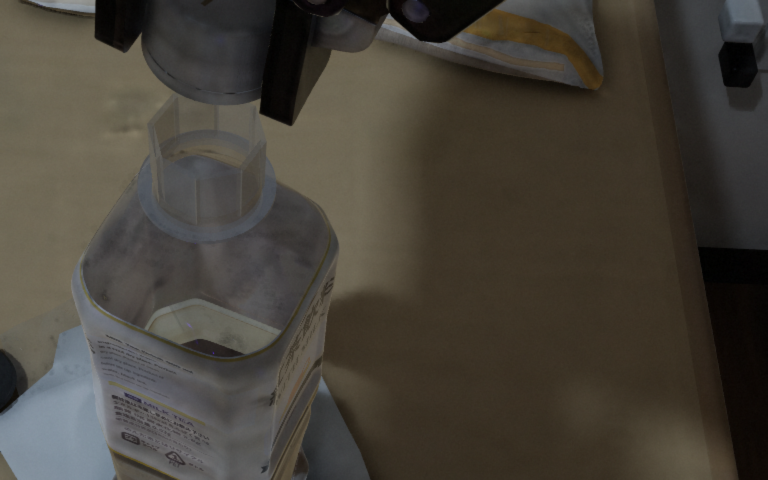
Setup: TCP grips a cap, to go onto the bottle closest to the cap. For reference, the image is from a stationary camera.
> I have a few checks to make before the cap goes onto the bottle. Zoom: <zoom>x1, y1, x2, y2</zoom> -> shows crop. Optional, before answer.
<zoom>0, 0, 330, 330</zoom>
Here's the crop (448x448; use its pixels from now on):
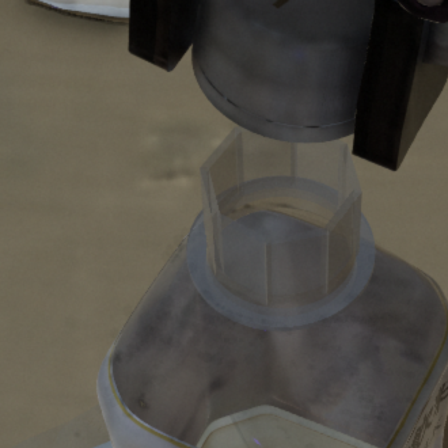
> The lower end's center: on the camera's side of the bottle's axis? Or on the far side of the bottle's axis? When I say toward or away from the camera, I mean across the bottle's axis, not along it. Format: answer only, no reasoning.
far side
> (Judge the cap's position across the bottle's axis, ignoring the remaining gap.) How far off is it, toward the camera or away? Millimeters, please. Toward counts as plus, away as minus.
-6 mm
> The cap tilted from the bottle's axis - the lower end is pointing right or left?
left
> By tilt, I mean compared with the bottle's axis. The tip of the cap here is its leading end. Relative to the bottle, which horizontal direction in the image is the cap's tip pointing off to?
Left
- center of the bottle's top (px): [281, 179]
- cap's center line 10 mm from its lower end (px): [302, 19]
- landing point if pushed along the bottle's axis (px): [295, 150]
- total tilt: 6°
